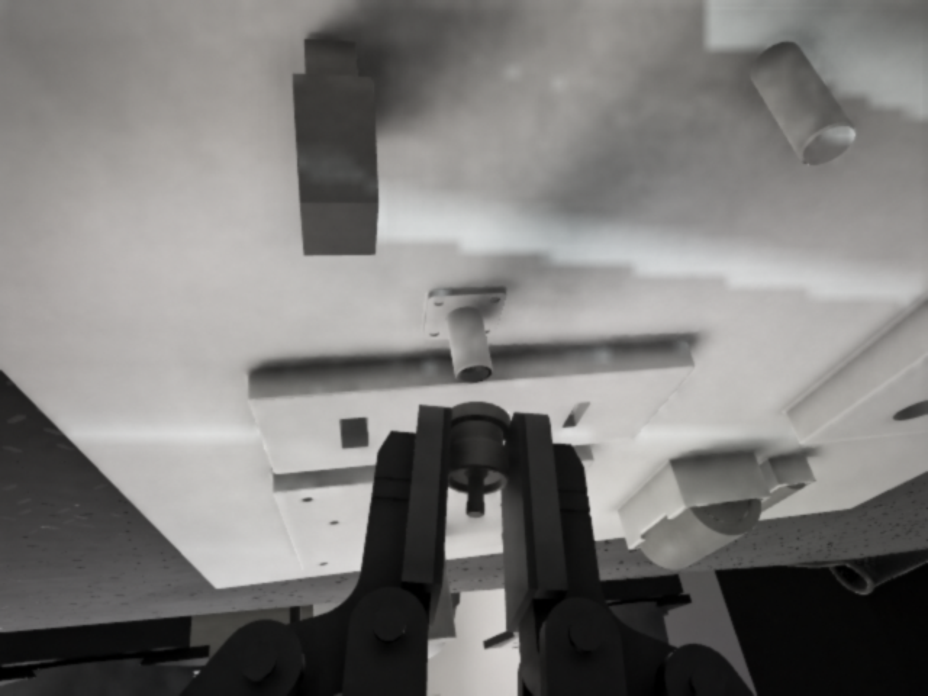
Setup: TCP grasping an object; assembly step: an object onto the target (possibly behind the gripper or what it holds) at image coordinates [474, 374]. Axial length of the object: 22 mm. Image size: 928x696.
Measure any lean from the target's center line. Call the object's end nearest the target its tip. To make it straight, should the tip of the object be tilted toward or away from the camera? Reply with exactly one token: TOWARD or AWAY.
TOWARD
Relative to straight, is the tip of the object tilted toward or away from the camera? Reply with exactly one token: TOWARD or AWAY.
AWAY
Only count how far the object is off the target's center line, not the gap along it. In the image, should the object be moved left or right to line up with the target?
Right
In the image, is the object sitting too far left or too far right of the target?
Left
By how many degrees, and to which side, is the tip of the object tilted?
9° to the right
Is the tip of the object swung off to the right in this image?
Yes.
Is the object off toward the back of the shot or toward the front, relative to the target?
Toward the back
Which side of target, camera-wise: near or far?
Far.
